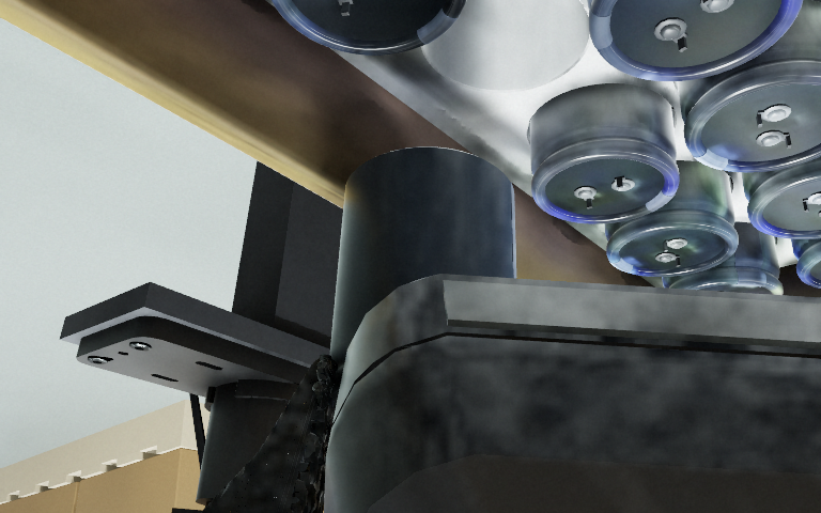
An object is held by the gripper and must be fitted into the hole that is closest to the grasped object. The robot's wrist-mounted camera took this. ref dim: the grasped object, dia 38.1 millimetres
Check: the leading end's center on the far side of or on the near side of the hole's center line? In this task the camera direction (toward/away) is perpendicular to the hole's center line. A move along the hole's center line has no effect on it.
Far side
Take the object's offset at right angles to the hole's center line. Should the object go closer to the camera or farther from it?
Closer
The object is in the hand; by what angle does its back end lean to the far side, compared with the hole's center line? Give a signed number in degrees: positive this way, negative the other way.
-1
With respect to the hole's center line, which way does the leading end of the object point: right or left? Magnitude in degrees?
Left, 1°
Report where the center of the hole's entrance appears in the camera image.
(504,39)
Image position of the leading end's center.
(429,192)
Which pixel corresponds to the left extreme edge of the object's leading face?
(346,192)
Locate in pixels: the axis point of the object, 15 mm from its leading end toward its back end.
(427,250)
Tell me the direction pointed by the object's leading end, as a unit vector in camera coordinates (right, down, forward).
[0.04, -0.89, 0.46]
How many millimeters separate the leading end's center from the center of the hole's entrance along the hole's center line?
36.7 mm
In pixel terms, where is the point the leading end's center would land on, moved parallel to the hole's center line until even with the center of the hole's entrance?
(435,65)
